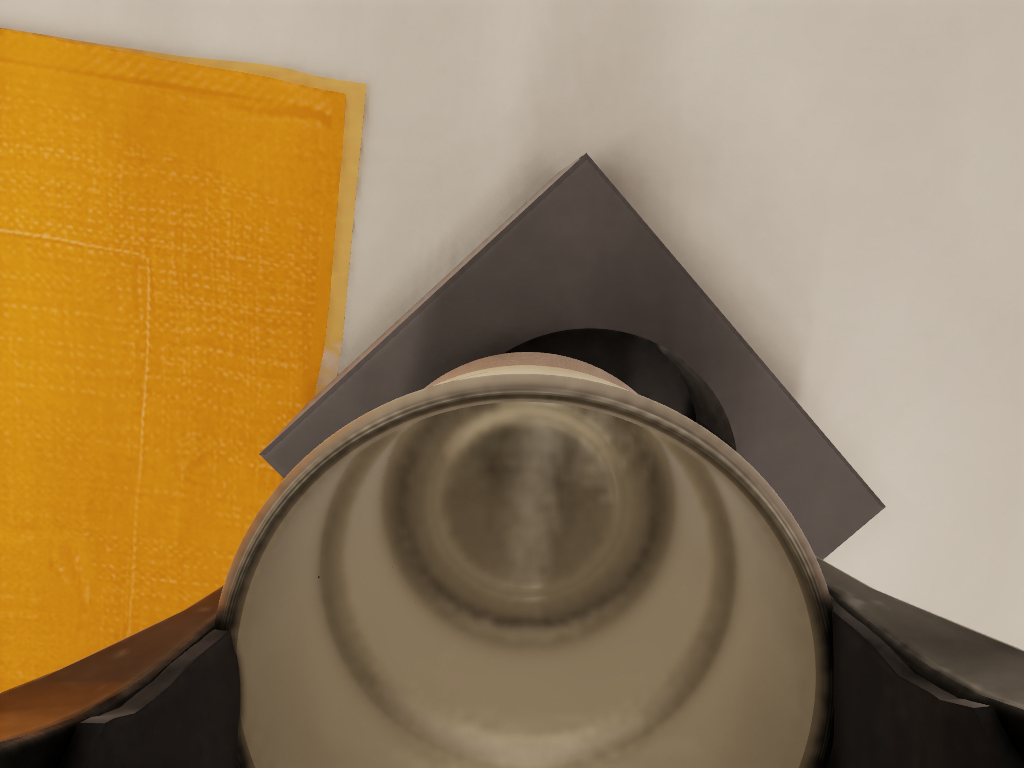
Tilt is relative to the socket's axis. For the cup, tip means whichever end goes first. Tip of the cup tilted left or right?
Right
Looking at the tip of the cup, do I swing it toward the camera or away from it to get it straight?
Toward
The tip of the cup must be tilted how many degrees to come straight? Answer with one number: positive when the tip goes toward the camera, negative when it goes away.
+4°
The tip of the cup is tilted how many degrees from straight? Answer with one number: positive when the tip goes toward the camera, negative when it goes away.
-4°
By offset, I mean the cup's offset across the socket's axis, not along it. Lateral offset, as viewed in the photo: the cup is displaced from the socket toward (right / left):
Left
